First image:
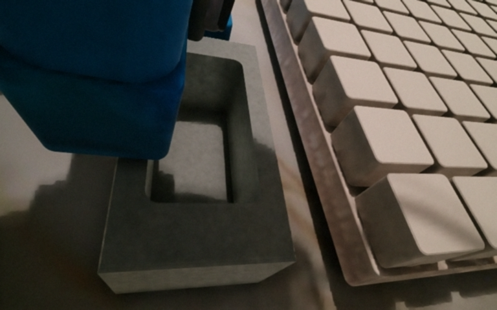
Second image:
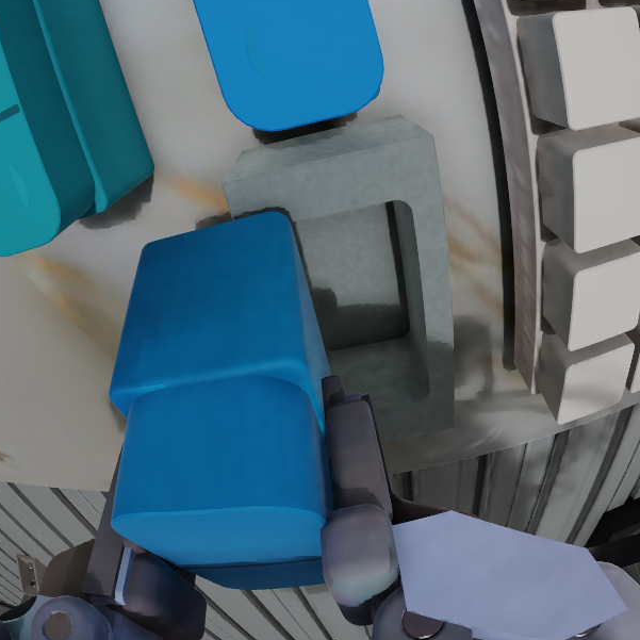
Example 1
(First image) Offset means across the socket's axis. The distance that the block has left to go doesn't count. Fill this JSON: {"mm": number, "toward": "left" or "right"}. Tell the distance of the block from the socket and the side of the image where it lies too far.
{"mm": 26.6, "toward": "left"}

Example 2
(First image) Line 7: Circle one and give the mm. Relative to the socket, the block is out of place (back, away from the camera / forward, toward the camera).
Back, away from the camera, 11.8 mm

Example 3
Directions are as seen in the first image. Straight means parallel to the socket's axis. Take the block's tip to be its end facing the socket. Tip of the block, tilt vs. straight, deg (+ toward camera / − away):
-14°

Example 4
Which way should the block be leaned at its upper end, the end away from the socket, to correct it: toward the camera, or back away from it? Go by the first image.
Back away from it

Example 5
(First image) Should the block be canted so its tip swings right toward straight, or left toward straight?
Right
